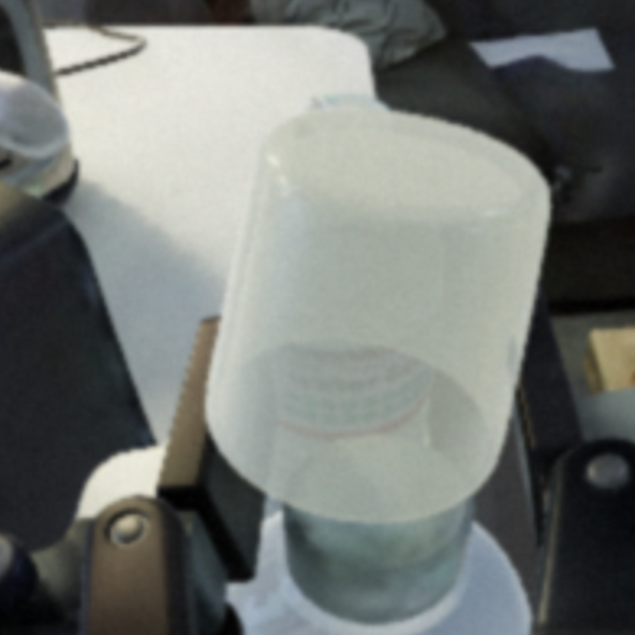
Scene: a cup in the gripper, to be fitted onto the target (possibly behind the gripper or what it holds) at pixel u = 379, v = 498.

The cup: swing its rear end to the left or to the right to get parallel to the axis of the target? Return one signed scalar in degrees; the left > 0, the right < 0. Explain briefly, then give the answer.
Lower end at [354, 417]
30 mm back along its center line: [396, 218]
If it were straight, that would be at [360, 234]
The difference has a component of 35.3 px to the right
At about 8.86 px/mm, that's 35.3 / 8.86 = 4.0 mm
Its rear end leans asin(4.0 / 30) = 8° that way, so its lower end points to the left
Answer: 8

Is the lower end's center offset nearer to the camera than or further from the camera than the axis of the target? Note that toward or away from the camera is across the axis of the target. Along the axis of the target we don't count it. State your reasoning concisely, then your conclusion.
Lower end at [354, 417], target at [379, 498]
Gap along the axis ≈ 13.0 mm
Pushed straight on, it lands at [352, 476]
Its miss has a component of 20.5 px further from the camera
Scale that way ≈ 5.41 px/mm
Offset = 20.5 / 5.41 = 3.8 mm
Answer: Further

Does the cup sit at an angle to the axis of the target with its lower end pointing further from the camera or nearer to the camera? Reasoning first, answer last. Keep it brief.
Lower end at [354, 417]
30 mm back along its center line: [396, 218]
If it were straight, that would be at [360, 234]
The difference has a component of 21.3 px further from the camera
At about 4.9 px/mm, that's 21.3 / 4.9 = 4.3 mm
Its rear end leans asin(4.3 / 30) = 8° that way, so its lower end points nearer to the camera
Answer: Nearer
